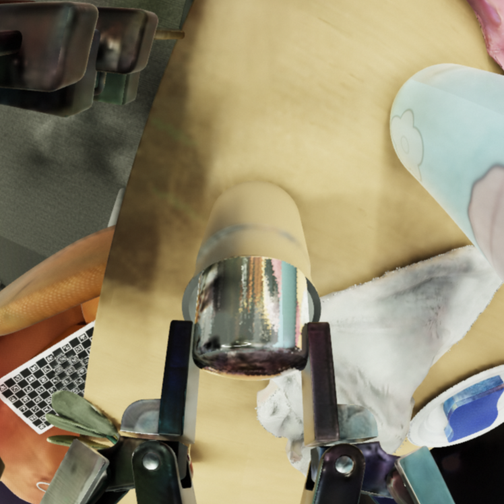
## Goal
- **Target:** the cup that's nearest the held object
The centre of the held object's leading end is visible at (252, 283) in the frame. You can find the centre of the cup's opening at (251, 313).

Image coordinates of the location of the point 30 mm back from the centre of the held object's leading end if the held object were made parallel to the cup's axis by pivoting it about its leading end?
(249, 348)
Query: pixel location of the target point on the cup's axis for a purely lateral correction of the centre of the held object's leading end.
(250, 330)
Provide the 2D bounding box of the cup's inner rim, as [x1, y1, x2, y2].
[189, 263, 313, 353]
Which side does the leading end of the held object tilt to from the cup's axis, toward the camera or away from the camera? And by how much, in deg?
toward, 22°
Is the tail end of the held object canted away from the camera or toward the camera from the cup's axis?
away
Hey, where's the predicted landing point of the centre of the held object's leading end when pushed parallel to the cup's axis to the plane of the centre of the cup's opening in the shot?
(253, 267)
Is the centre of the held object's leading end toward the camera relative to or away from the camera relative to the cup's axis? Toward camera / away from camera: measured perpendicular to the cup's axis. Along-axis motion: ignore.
toward
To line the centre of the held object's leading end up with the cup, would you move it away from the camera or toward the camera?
away
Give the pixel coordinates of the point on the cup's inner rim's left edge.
(188, 310)
